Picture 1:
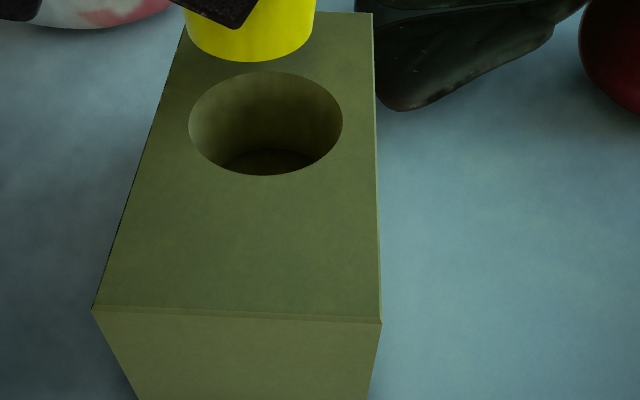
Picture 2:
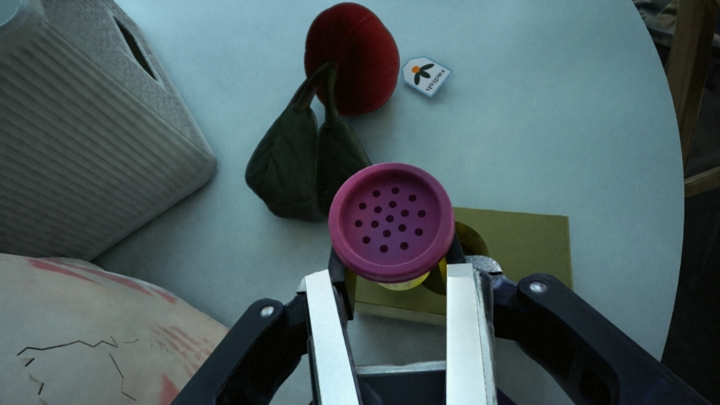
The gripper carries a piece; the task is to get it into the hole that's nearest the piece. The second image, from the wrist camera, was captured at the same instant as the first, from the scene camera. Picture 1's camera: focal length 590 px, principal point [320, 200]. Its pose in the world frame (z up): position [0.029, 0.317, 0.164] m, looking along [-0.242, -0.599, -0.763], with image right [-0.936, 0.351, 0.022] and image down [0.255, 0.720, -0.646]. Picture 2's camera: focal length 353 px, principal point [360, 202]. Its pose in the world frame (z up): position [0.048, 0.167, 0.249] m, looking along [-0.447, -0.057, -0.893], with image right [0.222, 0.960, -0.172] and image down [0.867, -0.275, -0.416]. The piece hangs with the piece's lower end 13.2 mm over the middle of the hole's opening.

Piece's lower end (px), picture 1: [250, 24]
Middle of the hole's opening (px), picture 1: [266, 119]
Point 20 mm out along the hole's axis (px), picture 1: [262, 60]
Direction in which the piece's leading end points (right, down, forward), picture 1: [-0.04, 0.64, 0.76]
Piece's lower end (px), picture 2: [398, 256]
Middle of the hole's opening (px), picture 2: [448, 256]
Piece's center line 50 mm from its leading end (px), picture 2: [390, 219]
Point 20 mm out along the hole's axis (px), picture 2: [450, 245]
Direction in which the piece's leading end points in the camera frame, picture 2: [0.17, 0.43, 0.89]
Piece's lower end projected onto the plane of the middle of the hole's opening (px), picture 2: [400, 262]
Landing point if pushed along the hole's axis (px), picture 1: [253, 61]

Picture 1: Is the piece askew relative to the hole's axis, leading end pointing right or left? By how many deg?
Left, 1.1 degrees

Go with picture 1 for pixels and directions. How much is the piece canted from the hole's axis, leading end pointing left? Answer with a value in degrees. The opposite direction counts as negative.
1.1

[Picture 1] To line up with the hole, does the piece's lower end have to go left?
No

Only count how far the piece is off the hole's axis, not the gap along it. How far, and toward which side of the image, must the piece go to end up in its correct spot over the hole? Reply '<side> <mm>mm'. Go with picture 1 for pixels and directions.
right 3mm

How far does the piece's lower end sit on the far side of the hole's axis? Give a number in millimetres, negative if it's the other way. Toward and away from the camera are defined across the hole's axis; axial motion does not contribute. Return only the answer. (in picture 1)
27

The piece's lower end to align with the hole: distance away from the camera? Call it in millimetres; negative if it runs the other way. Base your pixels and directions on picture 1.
-27

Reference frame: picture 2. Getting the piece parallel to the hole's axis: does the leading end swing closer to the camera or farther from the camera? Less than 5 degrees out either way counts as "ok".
ok

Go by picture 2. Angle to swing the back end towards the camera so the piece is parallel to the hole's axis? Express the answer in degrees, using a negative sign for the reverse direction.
1.1

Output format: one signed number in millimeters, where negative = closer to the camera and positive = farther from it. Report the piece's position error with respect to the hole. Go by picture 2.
-3

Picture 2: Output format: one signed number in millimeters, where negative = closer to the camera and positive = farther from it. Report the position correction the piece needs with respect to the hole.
3
